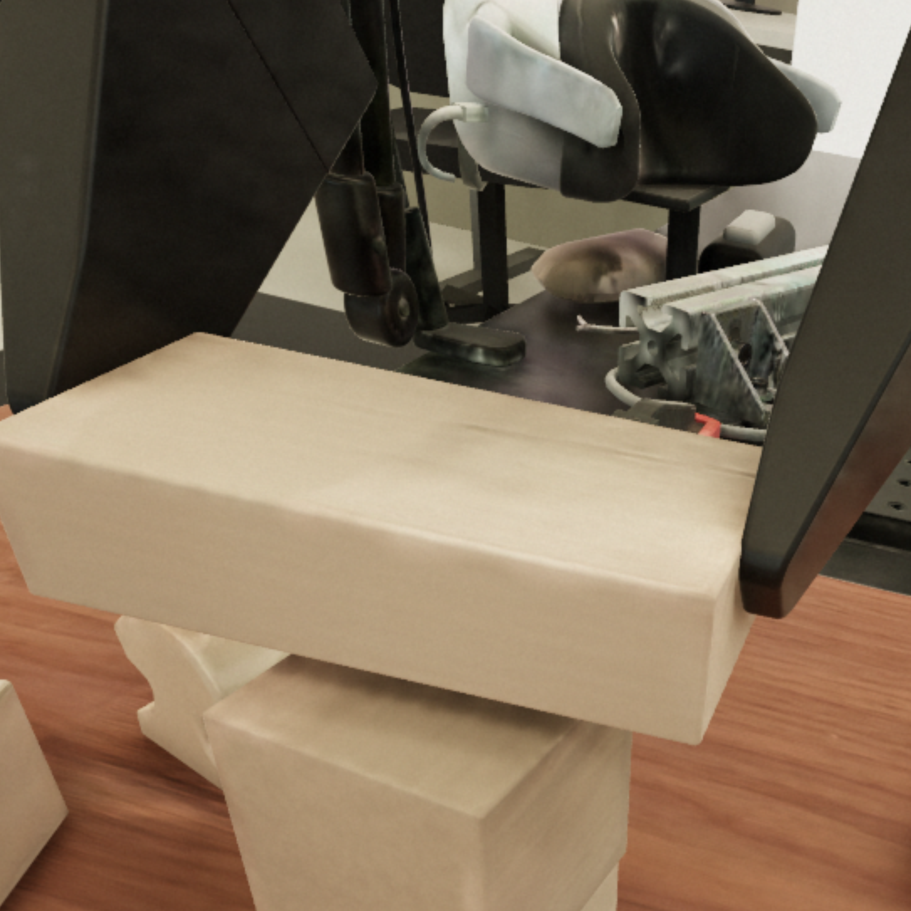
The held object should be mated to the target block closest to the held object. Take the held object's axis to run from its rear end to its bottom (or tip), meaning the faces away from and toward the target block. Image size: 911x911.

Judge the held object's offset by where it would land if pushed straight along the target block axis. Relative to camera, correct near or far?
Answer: Near
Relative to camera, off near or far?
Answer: Far
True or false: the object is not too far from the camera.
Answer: False
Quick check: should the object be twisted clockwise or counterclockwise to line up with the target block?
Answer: clockwise
